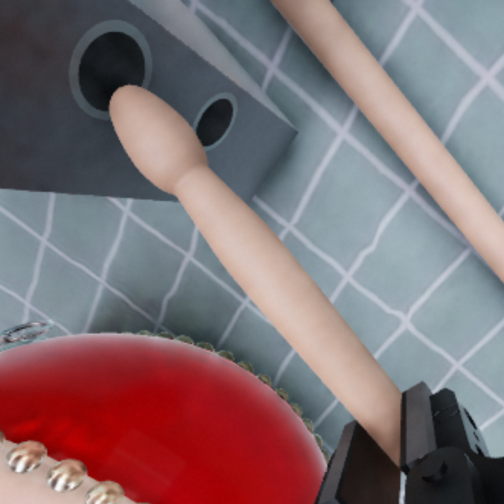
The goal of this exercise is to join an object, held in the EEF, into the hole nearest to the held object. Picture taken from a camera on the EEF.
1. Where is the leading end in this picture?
[120, 94]
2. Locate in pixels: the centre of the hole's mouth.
[113, 74]
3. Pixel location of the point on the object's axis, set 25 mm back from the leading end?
[213, 206]
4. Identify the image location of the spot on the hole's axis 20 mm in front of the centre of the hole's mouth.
[190, 154]
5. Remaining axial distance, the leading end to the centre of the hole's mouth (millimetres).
5.8 mm
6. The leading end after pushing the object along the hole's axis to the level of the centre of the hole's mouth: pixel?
[95, 69]
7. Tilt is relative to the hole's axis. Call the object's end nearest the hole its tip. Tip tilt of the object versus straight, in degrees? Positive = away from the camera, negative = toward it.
-7.8°
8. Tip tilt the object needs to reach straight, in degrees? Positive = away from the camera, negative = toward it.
+7.8°
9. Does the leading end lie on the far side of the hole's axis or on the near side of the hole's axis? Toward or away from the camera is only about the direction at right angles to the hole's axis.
Near side
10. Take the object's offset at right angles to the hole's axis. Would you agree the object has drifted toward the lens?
Yes
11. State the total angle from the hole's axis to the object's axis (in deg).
9.8°
